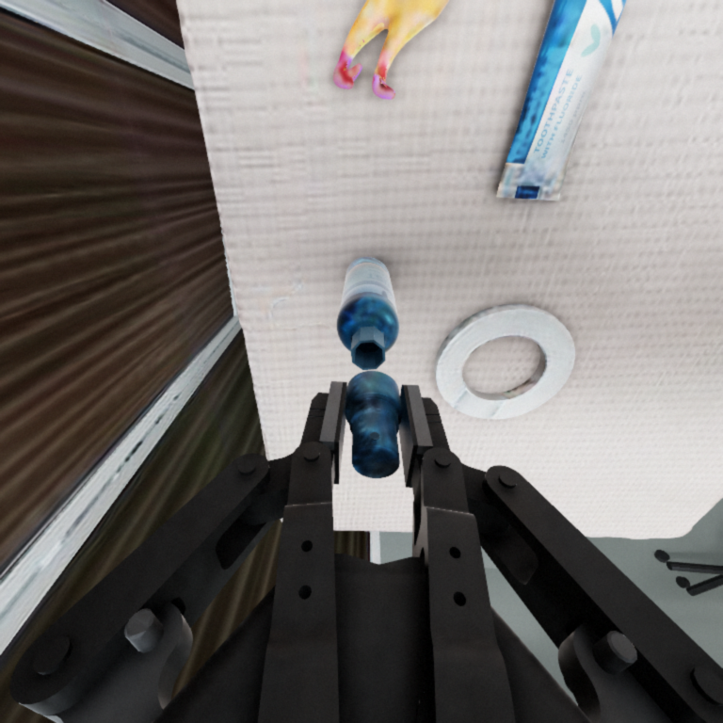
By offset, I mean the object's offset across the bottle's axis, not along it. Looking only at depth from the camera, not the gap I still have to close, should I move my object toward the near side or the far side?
Toward the near side.

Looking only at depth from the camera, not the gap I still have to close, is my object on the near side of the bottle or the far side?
It's on the far side.

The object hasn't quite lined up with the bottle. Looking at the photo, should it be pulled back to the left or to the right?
It should be pulled back to the left.

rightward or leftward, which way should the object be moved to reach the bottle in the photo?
leftward
